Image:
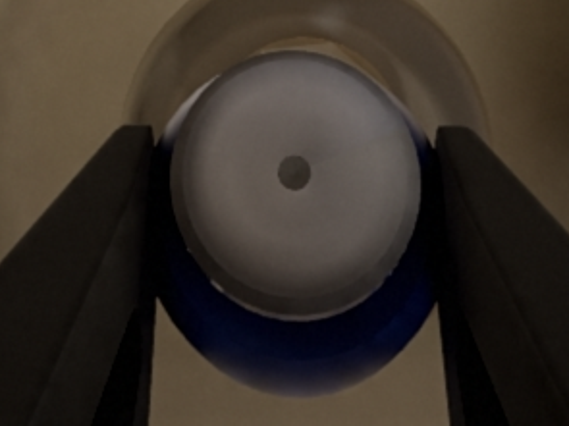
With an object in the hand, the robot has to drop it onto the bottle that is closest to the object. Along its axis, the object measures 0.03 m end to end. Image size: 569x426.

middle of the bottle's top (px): (307, 135)
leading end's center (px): (295, 235)
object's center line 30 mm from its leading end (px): (294, 172)
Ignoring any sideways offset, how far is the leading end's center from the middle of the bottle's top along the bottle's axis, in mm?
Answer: Can't tell exactly when looking along the axis: roughly 10 to 26 mm. A side view would settle it.
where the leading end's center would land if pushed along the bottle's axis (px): (294, 228)
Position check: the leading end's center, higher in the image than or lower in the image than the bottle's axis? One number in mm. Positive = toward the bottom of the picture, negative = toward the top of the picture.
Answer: 9.8
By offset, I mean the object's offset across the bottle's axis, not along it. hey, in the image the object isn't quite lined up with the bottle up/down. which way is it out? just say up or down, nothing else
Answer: down
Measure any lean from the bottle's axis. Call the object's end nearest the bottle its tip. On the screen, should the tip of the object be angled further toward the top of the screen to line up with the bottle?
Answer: Yes
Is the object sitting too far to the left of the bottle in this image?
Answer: Yes
